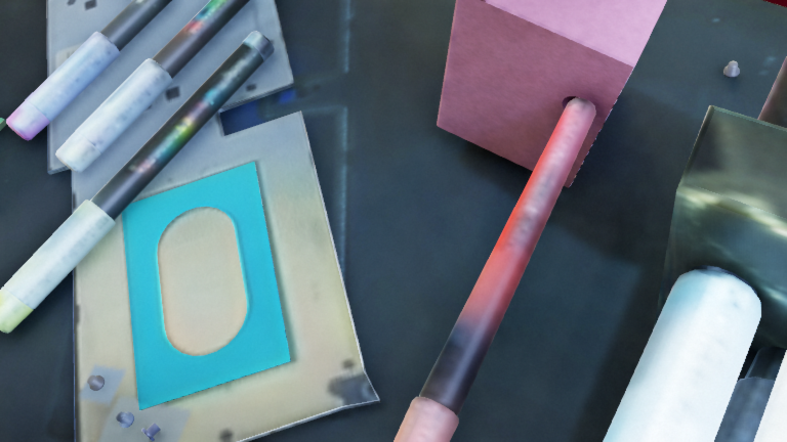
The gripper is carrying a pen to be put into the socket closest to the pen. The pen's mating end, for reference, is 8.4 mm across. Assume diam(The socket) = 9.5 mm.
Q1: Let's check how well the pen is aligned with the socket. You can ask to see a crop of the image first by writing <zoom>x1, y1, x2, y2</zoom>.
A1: <zoom>510, 60, 660, 210</zoom>
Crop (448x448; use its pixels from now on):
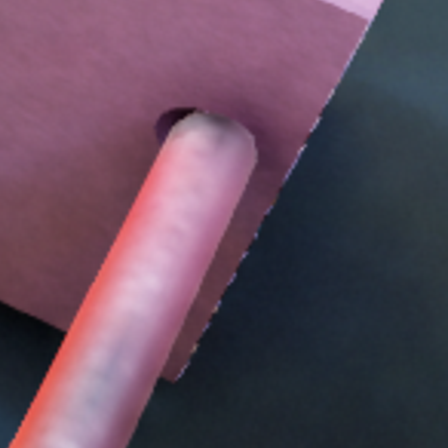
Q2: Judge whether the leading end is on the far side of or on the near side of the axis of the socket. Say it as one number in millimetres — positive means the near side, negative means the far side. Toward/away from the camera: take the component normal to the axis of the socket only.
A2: 4.8
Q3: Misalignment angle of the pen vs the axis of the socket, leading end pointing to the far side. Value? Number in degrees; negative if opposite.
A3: 0
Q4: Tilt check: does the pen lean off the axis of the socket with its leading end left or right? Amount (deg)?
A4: Left, 1°
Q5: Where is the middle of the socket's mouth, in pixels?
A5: [203, 142]
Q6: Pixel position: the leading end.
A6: [220, 132]
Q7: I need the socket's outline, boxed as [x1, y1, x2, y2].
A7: [154, 107, 254, 176]
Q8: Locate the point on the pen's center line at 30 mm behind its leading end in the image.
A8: [89, 404]
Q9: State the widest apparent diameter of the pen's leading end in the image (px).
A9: 86 px
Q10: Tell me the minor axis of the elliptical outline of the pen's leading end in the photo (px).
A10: 50 px
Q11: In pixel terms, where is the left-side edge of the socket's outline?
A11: [155, 120]
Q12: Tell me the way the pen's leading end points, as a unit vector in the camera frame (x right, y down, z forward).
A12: [0.45, -0.81, 0.37]
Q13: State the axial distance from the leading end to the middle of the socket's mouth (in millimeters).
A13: 1.5 mm
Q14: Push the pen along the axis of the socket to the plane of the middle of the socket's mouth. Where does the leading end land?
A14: [227, 118]
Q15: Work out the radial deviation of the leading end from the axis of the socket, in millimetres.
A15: 4.9 mm
